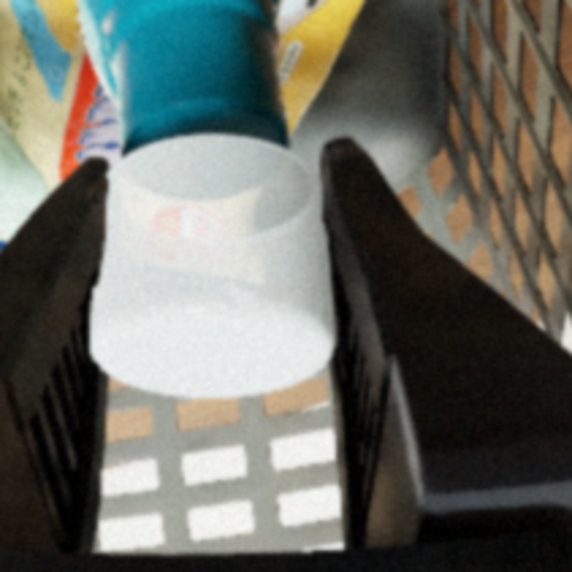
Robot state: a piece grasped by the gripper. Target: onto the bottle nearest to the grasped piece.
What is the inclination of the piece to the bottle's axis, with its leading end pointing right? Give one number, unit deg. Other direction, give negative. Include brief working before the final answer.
Leading end at [211, 193]
20 mm back along its center line: [212, 315]
If it were straight, that would be at [225, 309]
The difference has a component of 14.0 px left
At about 7.27 px/mm, that's 14.0 / 7.27 = 1.9 mm
Its tail end leans asin(1.9 / 20) = 5° that way, so its leading end points right
=> +5

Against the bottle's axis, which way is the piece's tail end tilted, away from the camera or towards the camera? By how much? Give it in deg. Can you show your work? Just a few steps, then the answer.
Leading end at [211, 193]
20 mm back along its center line: [212, 315]
If it were straight, that would be at [225, 309]
The difference has a component of 5.3 px away from the camera
At about 3.43 px/mm, that's 5.3 / 3.43 = 1.5 mm
Its tail end leans asin(1.5 / 20) = 4° that way, so its leading end points towards the camera
=> 4° away
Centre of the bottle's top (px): [206, 158]
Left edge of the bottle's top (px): [122, 167]
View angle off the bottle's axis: 53°
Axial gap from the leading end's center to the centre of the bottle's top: 6.6 mm
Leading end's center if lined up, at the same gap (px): [210, 193]
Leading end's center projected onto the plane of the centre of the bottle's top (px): [207, 158]
